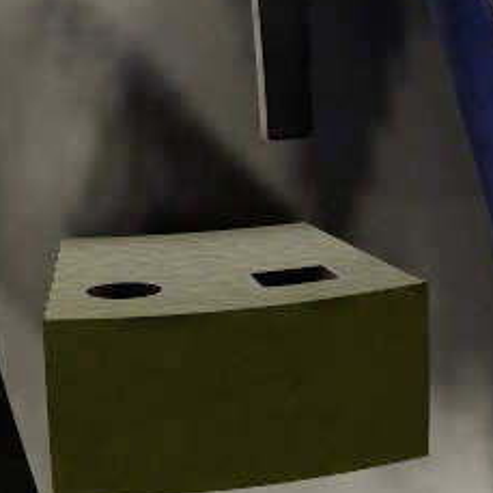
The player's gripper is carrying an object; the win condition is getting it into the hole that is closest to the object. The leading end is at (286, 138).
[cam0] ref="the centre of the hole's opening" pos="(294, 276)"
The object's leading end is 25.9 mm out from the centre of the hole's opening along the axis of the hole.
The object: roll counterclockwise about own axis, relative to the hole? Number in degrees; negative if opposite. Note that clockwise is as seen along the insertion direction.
-2.0
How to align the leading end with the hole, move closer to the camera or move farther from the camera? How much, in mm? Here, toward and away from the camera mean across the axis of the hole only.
4.8 mm closer
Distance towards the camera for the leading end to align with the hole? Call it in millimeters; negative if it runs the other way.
4.8
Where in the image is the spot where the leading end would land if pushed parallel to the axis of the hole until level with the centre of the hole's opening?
(293, 270)
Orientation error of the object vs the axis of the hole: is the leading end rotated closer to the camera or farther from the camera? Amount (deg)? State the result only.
1.0° farther
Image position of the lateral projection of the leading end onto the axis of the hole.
(287, 139)
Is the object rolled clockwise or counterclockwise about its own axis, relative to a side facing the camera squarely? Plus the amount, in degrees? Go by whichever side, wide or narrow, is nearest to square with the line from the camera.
11.2° counterclockwise
